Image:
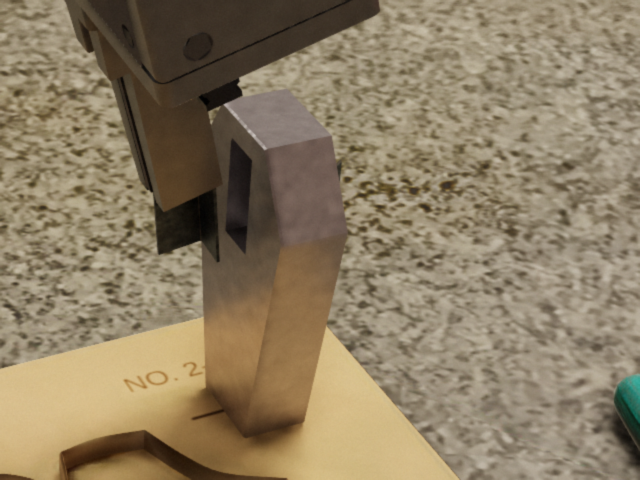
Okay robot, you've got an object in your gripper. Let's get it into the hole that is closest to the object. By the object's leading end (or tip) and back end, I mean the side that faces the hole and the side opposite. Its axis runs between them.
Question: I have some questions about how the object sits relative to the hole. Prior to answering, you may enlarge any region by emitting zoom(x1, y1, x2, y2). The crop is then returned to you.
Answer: zoom(80, 100, 340, 360)
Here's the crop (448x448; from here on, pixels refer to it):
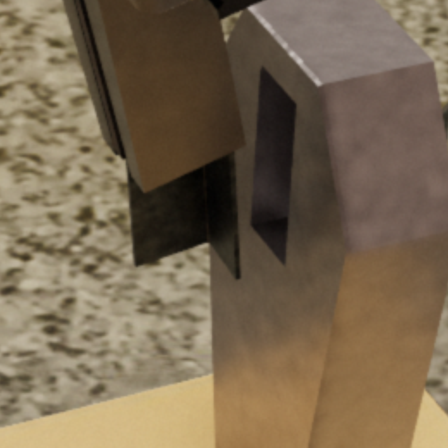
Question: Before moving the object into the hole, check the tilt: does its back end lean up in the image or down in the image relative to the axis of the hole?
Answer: down
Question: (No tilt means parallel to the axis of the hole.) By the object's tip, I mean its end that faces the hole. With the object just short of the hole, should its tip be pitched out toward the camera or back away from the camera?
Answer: Back away from the camera
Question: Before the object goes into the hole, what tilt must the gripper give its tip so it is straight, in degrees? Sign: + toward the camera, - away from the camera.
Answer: -5°
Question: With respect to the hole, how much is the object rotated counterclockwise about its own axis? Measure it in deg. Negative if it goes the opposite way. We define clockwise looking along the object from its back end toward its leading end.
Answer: -6
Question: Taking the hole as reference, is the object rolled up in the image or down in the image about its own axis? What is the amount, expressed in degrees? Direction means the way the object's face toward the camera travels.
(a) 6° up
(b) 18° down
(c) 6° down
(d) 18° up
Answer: c
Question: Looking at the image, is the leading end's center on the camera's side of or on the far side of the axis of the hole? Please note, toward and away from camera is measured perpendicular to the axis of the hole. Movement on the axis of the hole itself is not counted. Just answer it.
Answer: far side
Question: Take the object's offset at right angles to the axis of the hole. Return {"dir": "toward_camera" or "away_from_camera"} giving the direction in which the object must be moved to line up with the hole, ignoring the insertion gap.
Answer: {"dir": "toward_camera"}
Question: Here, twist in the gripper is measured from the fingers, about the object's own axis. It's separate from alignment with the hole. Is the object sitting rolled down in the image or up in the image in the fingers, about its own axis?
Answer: down
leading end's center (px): (222,191)
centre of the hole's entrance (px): (272,166)
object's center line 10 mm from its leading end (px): (155,214)
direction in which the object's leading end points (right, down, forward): [0.89, -0.32, 0.34]
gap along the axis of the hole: 7.5 mm
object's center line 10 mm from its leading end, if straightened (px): (155,205)
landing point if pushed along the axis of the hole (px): (272,180)
